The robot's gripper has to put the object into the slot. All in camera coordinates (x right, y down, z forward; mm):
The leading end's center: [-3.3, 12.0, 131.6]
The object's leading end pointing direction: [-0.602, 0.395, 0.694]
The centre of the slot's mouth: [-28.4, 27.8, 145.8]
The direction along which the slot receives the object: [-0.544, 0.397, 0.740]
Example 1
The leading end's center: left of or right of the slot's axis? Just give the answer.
Right

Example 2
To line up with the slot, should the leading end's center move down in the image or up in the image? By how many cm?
Down, 0.73 cm

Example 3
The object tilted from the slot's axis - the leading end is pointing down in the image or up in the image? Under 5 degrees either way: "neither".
neither

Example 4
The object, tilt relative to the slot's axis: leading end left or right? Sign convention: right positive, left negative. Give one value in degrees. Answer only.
-4
